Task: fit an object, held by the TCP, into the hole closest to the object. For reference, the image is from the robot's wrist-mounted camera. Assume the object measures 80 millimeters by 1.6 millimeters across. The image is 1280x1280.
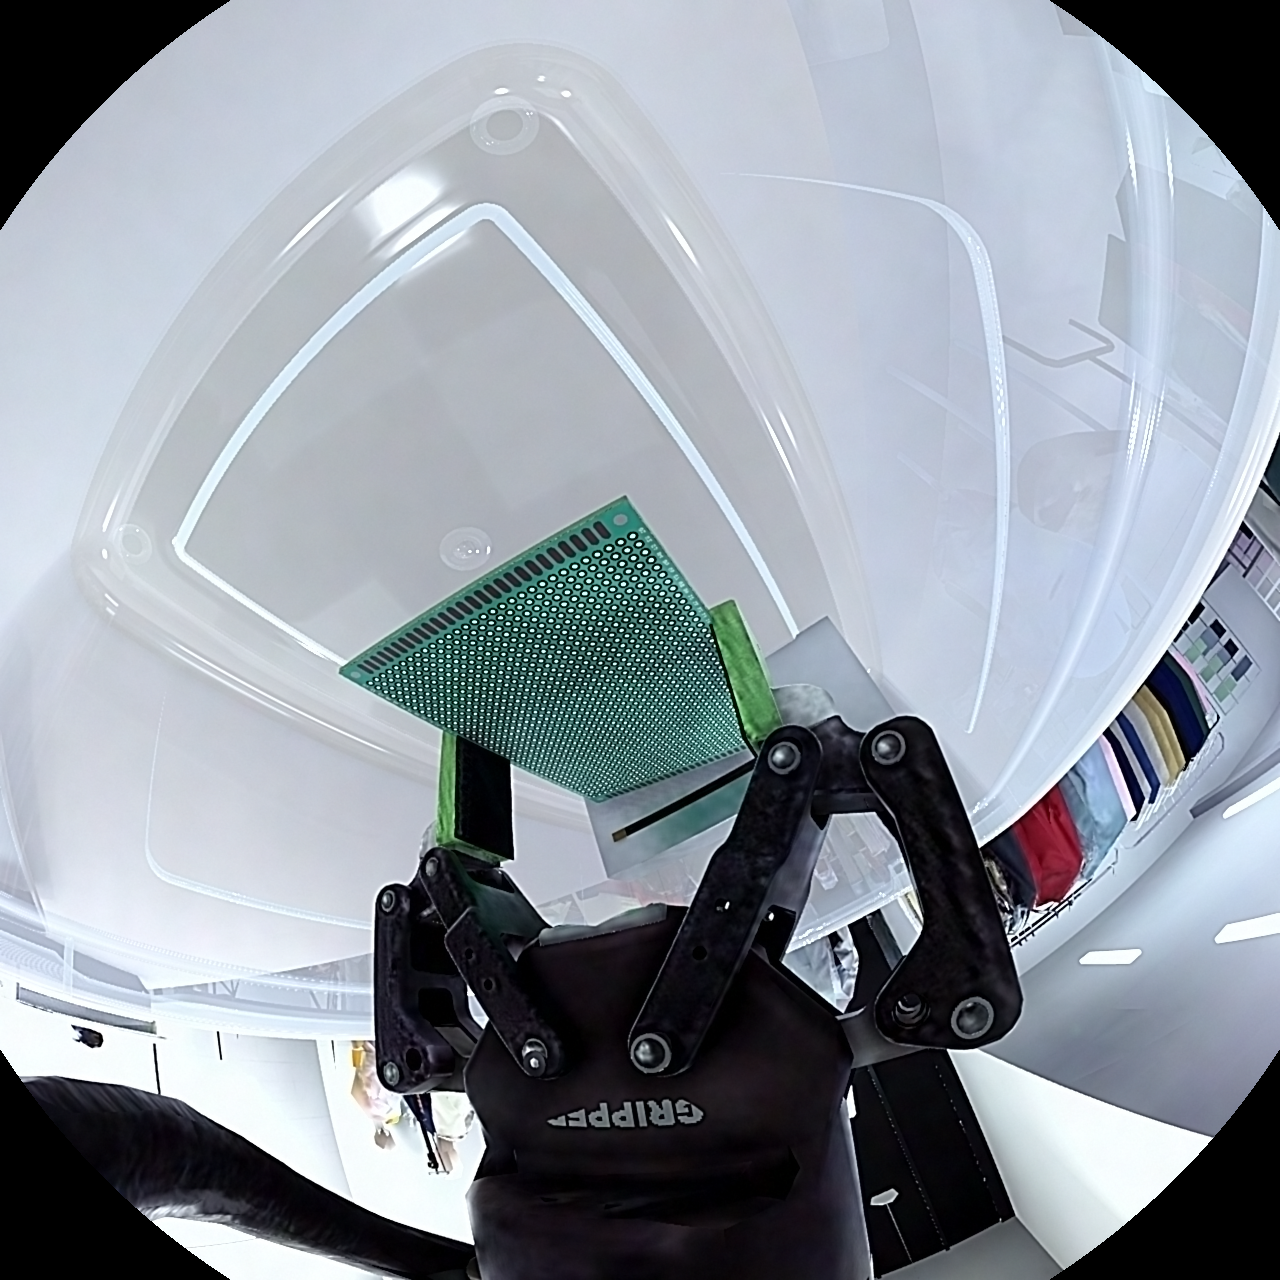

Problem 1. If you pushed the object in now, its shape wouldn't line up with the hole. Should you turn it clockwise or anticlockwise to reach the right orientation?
Turn it anticlockwise.

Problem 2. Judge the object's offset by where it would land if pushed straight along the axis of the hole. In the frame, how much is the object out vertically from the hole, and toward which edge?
4.9 mm, toward the top edge

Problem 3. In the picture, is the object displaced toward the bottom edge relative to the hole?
No

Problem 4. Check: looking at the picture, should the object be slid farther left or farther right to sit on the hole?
Farther right

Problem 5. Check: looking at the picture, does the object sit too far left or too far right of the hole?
Too far left

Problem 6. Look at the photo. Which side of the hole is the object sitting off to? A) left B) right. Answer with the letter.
A
